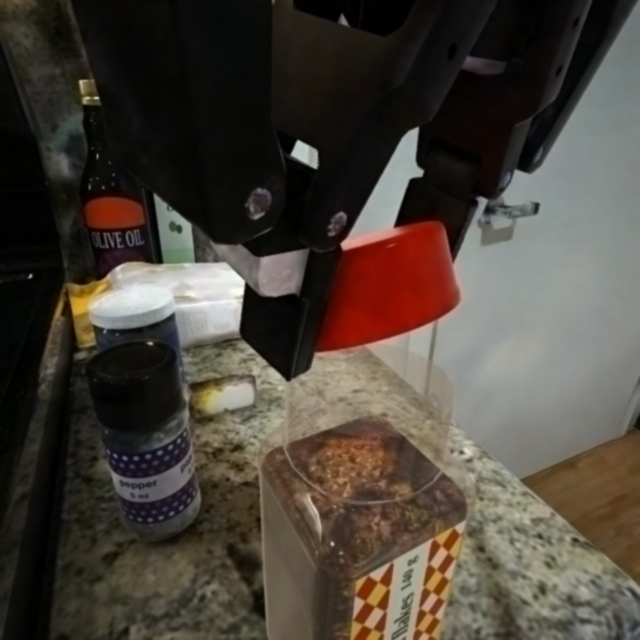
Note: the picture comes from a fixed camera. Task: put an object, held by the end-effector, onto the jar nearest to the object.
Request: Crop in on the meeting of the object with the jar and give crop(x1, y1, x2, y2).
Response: crop(180, 90, 550, 460)
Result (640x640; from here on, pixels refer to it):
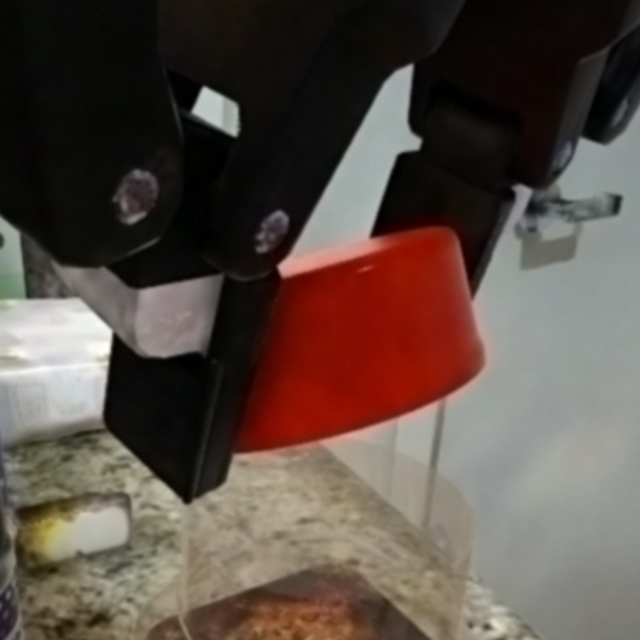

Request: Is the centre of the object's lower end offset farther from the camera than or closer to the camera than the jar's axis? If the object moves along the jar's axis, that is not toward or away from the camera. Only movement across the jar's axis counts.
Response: Farther

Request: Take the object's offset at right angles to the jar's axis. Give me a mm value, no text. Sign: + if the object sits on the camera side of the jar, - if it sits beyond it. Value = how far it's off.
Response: -5.1

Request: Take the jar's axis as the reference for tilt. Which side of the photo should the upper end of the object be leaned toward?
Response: The right.

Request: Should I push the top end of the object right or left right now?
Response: Right

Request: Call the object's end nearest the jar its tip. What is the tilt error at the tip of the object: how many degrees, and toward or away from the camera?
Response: 11° toward the camera

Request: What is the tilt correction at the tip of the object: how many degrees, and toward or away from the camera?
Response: 11° away from the camera
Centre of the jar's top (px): (325, 503)
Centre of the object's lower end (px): (314, 393)
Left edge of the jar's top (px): (182, 491)
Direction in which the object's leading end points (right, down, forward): [0.26, 0.94, 0.21]
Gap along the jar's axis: 18.6 mm
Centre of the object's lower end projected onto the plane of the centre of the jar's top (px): (308, 486)
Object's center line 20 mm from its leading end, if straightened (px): (320, 279)
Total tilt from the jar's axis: 20°
